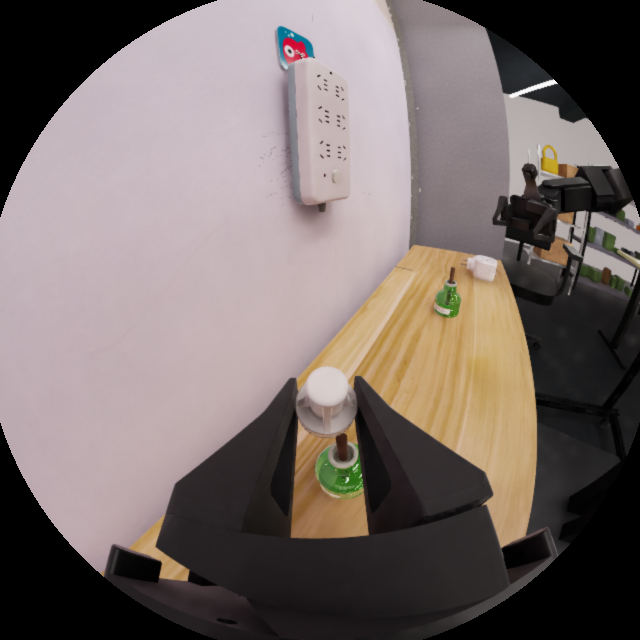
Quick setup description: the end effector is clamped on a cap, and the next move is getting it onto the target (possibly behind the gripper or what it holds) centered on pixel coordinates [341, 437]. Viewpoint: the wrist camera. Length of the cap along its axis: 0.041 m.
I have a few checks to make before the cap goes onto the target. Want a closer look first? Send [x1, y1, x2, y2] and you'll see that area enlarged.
[290, 360, 400, 470]
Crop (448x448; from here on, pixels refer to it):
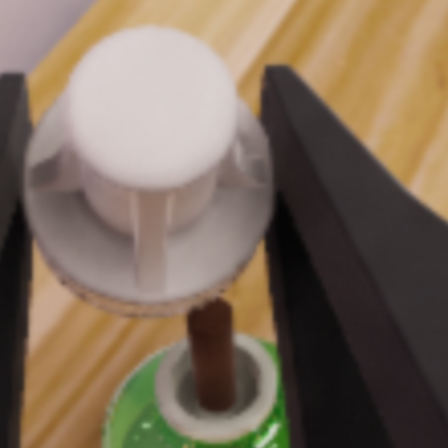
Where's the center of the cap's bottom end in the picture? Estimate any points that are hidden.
(147, 203)
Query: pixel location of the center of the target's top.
(208, 314)
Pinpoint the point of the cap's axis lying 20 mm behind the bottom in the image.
(149, 163)
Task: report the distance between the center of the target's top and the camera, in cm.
14.6 cm
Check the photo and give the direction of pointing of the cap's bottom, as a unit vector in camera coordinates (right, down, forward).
[0.02, 0.56, 0.83]
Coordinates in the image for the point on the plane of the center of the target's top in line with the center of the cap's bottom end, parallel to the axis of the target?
(167, 315)
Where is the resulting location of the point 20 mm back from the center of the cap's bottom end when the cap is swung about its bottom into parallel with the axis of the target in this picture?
(130, 101)
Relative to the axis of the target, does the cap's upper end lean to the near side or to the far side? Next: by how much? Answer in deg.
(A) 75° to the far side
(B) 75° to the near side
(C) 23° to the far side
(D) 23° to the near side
D
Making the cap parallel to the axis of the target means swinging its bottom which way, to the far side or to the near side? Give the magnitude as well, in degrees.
Near side, 23°
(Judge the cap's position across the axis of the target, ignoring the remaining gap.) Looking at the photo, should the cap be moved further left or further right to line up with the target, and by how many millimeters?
Further right, 6.1 mm
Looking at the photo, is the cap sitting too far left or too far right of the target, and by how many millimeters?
Too far left, 6.1 mm
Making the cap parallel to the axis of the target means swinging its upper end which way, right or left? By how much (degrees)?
Left, 3°
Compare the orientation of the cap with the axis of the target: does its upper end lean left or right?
Right
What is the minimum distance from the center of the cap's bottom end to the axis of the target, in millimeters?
6.2 mm
